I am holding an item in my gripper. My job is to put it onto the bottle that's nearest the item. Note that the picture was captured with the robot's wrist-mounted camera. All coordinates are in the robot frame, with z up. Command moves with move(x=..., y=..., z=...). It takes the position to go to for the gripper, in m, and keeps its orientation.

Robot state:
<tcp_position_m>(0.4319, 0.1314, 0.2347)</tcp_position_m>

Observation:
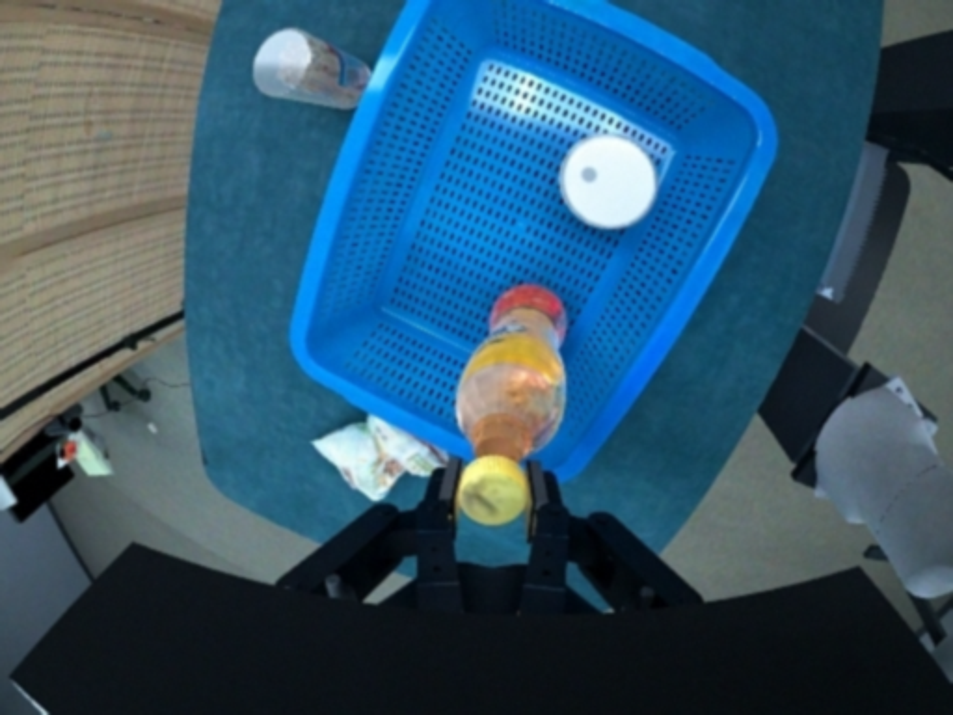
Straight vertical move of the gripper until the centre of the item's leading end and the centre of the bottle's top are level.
move(x=0.4319, y=0.1314, z=0.2179)

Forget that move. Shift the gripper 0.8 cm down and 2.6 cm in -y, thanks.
move(x=0.4319, y=0.1054, z=0.2267)
